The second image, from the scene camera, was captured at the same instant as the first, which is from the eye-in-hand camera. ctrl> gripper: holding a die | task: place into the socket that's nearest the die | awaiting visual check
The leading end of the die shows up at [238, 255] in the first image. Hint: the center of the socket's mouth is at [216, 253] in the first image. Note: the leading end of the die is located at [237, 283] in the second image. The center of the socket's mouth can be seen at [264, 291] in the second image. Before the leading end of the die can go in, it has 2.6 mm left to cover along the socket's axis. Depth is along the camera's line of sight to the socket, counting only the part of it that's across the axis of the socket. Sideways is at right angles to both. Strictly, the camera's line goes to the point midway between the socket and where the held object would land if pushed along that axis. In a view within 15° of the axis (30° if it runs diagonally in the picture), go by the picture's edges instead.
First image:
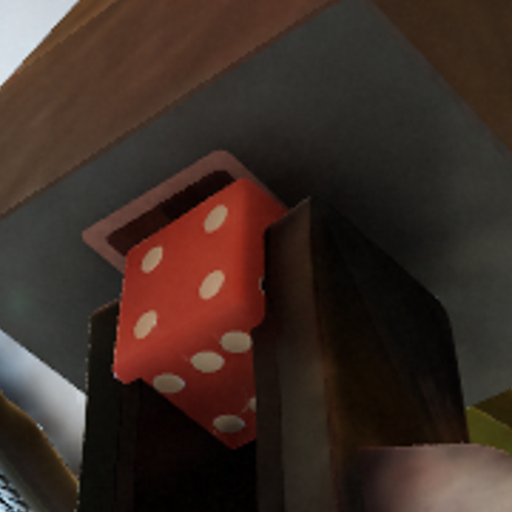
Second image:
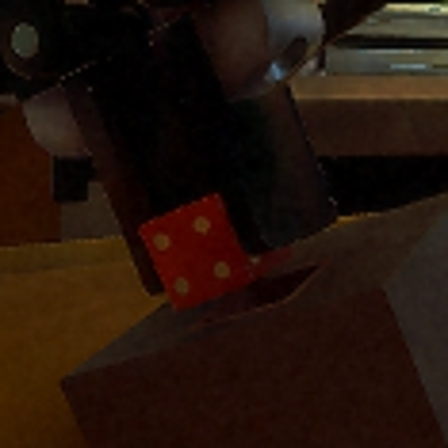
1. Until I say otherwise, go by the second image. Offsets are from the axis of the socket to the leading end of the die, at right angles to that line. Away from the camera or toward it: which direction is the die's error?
Away from the camera.

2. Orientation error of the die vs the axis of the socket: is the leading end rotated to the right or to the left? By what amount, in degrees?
right, 1°

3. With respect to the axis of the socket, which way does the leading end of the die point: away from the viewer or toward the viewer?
toward

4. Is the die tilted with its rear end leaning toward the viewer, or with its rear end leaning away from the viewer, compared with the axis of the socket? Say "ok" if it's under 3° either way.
away

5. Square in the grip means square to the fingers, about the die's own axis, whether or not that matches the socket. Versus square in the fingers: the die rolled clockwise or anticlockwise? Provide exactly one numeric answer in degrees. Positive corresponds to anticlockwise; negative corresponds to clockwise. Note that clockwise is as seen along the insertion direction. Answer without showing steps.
4
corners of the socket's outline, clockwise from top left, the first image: [101, 238], [221, 167], [332, 269], [211, 330]
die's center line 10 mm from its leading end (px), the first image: [235, 343]
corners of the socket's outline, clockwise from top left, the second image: [199, 324], [247, 285], [325, 261], [285, 299]
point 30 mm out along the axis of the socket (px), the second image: [189, 113]
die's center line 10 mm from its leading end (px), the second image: [211, 225]
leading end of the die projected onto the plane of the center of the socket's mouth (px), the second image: [244, 298]
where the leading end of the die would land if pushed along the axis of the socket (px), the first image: [242, 235]
